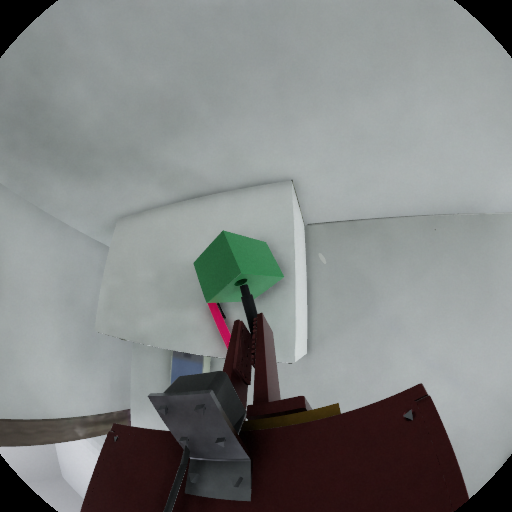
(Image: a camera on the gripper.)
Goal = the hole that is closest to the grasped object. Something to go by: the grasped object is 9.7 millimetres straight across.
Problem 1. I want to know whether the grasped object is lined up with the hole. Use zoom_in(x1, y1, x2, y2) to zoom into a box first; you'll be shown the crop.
zoom_in(190, 240, 290, 340)
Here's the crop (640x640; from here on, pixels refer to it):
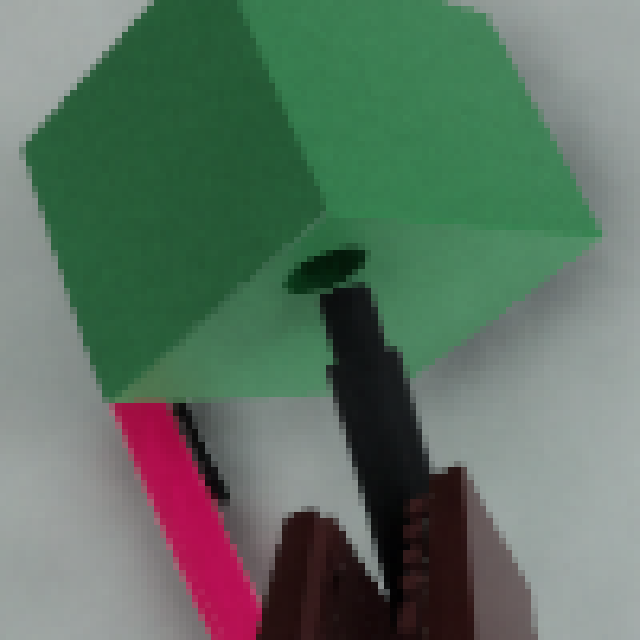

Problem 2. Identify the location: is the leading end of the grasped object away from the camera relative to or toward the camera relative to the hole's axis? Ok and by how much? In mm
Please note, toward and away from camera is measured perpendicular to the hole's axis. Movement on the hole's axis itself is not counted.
Away, 2.1 mm

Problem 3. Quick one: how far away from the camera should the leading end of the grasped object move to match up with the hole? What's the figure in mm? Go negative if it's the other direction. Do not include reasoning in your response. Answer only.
-2.1

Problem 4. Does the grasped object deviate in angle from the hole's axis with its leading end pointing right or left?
Right

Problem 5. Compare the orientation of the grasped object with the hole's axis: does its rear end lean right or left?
Left

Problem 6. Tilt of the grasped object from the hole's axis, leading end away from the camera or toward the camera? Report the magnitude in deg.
Toward, 3°

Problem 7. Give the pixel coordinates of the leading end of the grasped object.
(344, 295)

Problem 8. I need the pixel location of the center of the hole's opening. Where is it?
(325, 271)

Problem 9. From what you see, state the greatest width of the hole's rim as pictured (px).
91 px

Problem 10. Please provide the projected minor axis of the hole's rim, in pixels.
35 px

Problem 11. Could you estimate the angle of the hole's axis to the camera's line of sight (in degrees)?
68°

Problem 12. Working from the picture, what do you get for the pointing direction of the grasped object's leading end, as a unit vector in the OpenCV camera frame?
[-0.27, -0.87, 0.42]

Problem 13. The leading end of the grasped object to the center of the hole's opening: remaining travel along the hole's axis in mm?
3.1 mm

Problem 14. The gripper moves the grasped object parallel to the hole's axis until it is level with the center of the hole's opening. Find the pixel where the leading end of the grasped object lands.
(335, 273)
